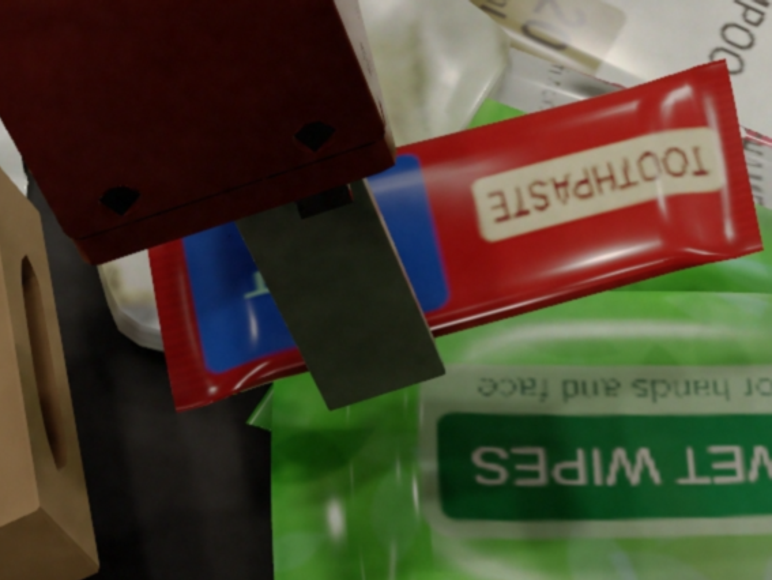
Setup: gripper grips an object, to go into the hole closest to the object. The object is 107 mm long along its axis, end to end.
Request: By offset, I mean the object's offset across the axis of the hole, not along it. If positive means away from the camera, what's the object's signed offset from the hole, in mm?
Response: +5.6 mm
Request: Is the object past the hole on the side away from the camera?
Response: Yes
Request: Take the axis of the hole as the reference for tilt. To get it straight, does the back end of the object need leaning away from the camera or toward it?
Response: Toward the camera
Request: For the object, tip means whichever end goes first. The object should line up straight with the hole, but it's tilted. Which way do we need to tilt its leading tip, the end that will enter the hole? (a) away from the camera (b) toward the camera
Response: a
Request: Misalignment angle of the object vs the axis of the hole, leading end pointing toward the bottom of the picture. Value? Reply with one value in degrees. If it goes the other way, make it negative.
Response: -9
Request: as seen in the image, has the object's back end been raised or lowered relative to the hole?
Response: it's been lowered.
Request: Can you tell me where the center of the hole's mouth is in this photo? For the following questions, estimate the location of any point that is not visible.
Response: (42, 360)
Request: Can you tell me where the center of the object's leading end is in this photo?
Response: (156, 309)
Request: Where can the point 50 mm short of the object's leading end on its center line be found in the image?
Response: (436, 231)
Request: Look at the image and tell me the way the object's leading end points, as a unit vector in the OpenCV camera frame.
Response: [-0.96, 0.26, 0.06]
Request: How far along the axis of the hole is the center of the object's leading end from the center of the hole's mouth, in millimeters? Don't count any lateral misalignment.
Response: 20.7 mm
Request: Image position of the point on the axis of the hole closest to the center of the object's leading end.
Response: (148, 311)
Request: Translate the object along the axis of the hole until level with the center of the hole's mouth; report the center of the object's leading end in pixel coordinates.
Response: (51, 357)
